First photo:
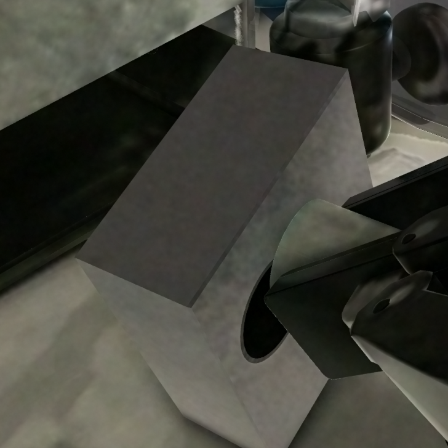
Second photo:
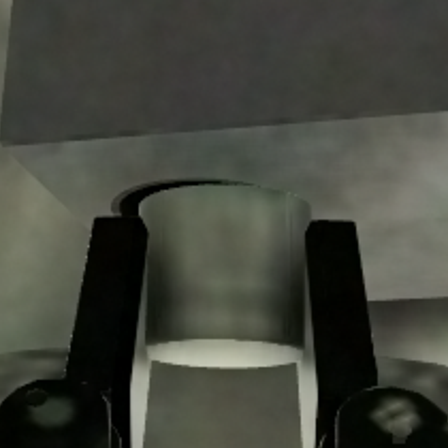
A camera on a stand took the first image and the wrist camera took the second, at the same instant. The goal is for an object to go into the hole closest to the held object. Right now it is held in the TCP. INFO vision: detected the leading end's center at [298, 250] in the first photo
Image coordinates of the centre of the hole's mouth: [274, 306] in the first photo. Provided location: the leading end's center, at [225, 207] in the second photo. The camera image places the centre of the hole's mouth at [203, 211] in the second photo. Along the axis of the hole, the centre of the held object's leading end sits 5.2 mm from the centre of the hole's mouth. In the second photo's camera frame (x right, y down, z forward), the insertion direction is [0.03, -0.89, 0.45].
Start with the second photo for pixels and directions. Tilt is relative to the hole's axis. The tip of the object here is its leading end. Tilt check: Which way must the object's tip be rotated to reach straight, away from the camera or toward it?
The tip must be rotated 4° away from the camera.

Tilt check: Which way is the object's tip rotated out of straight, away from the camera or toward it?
The tip is rotated 4° toward the camera.

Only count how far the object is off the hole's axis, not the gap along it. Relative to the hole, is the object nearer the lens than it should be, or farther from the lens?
Nearer

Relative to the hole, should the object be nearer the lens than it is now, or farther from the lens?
Farther

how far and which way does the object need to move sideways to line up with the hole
3.0 mm left

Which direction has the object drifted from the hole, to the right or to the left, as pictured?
It has drifted to the right.
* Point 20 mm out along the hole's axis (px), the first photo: [358, 341]
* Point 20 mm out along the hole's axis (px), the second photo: [199, 350]
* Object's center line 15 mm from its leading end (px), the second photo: [223, 322]
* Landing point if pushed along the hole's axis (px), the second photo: [226, 170]
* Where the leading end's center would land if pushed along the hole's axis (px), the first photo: [277, 242]
